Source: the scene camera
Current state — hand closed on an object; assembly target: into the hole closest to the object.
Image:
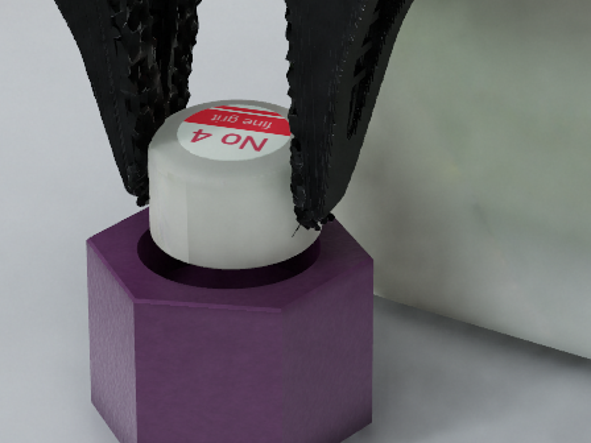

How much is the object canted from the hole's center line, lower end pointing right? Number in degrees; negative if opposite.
+1
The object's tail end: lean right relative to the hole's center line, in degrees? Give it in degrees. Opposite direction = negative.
-1
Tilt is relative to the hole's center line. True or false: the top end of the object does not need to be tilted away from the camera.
False
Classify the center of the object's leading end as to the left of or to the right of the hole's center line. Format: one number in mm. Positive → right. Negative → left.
+1.3
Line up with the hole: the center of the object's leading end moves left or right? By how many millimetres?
left, 1.3 mm
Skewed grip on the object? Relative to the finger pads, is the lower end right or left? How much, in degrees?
0°
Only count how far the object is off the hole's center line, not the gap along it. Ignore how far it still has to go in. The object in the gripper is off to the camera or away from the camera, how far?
Away from the camera, 3.2 mm.
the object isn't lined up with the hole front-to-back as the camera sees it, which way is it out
back, away from the camera
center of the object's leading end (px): (236, 225)
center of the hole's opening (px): (229, 247)
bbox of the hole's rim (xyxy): [136, 206, 320, 289]
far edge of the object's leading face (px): (235, 183)
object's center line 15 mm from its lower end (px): (233, 151)
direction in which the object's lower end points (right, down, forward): [0.02, 0.85, 0.52]
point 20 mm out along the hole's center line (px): (227, 143)
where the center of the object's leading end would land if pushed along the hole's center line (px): (236, 238)
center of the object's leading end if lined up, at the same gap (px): (228, 233)
